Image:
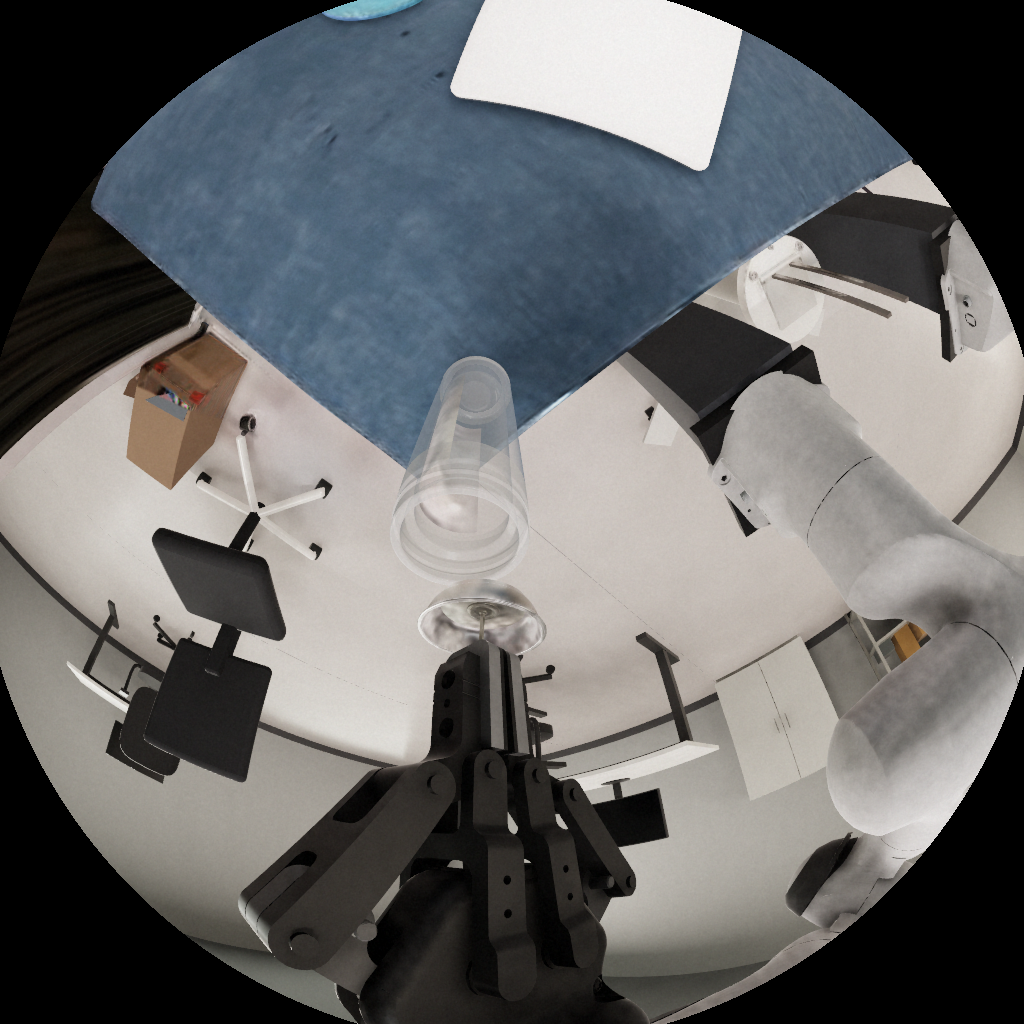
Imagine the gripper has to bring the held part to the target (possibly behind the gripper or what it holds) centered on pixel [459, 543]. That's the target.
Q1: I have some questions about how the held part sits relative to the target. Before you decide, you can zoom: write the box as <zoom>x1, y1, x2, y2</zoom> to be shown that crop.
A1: <zoom>340, 430, 620, 710</zoom>
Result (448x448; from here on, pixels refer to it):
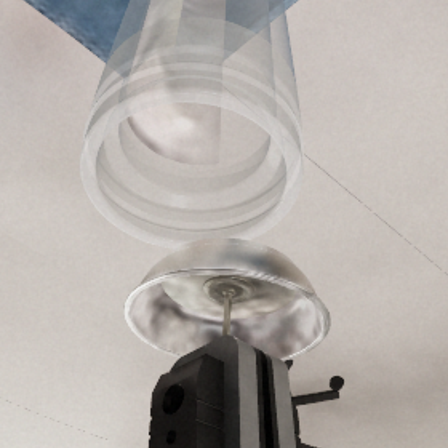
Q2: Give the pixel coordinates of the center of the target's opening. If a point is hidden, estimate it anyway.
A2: [190, 181]
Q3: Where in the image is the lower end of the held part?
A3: [230, 272]
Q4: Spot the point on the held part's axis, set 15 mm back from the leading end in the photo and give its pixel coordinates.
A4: [226, 326]
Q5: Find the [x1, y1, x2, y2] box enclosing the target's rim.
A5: [94, 104, 288, 243]
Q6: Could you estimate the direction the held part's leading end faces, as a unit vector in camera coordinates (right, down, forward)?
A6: [0.01, -0.69, 0.73]
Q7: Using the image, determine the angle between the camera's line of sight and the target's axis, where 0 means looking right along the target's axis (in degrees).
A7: 45 degrees
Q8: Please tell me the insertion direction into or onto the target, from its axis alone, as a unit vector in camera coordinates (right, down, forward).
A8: [-0.06, -0.64, 0.77]
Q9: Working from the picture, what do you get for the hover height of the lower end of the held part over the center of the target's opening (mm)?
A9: 28.9 mm
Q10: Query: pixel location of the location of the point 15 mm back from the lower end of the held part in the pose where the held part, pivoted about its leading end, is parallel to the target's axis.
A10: [230, 324]
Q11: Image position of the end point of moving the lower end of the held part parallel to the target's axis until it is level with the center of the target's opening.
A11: [229, 187]
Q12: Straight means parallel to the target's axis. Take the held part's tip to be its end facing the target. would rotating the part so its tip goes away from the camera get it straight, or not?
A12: yes
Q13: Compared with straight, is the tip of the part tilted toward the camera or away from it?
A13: The tip is tilted 4° toward the camera.
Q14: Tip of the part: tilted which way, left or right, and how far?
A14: 4° to the right
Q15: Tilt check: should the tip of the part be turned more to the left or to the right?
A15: left
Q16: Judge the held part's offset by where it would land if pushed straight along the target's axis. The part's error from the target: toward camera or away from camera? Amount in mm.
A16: Away from camera, 1.8 mm.
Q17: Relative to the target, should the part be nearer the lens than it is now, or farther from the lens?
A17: Nearer
